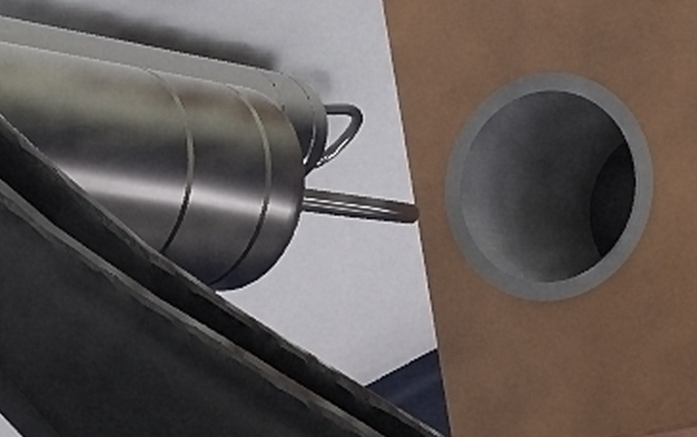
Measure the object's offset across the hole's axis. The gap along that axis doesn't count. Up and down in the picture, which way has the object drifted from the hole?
Down
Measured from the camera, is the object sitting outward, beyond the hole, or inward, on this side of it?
Outward
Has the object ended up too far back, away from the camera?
Yes
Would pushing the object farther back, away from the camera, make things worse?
Yes
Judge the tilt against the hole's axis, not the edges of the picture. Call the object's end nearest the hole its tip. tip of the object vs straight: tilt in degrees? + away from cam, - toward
-13°
